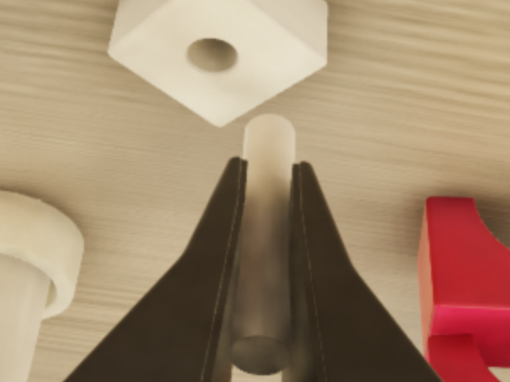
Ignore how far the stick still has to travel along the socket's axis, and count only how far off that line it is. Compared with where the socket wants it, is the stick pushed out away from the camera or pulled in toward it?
Pushed out
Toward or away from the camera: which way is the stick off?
Away from the camera
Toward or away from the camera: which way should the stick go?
Toward the camera
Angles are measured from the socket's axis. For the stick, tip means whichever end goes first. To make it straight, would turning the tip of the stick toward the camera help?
Yes
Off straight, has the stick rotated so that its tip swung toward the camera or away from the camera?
Away from the camera
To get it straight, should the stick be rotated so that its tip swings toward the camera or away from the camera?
Toward the camera
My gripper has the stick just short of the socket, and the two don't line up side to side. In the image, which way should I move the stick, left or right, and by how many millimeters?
Left, 11.7 mm
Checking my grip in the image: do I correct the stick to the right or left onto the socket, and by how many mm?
Left, 11.7 mm
